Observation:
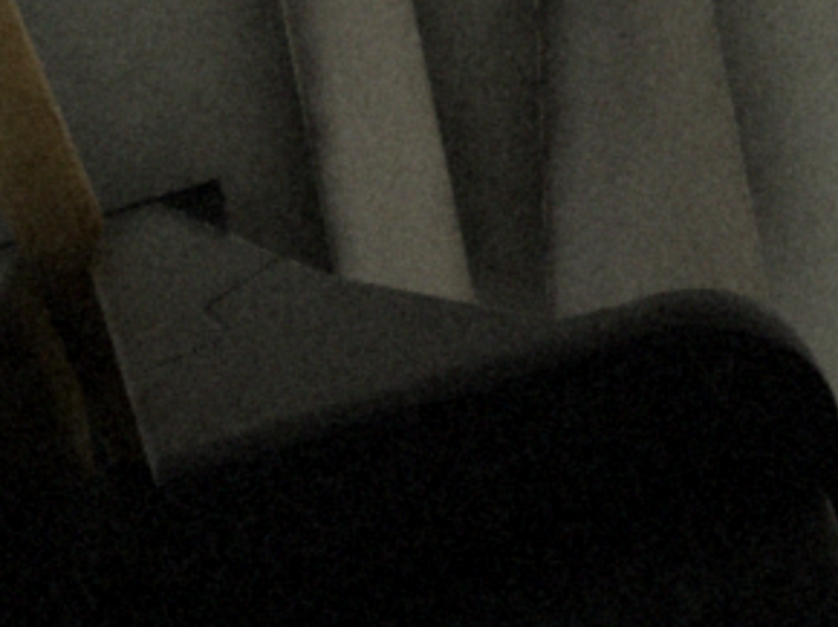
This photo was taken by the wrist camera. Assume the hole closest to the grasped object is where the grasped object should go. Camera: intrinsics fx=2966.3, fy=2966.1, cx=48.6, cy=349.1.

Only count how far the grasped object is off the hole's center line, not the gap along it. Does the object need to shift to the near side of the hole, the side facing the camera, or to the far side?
near
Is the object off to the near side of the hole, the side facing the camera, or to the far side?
far
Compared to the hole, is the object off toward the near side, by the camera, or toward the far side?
Toward the far side, 1.7 mm.
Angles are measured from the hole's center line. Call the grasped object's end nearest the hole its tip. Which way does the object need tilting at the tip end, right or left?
Left
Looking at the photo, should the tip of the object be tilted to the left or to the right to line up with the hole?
To the left.
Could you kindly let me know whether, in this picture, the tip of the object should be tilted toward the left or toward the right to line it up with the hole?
The tip should be tilted toward the left.
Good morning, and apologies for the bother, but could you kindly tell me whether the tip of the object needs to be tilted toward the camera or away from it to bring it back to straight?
Toward
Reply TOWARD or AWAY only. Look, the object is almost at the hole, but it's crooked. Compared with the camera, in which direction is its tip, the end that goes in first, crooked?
AWAY
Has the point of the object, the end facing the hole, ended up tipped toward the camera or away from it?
Away from it
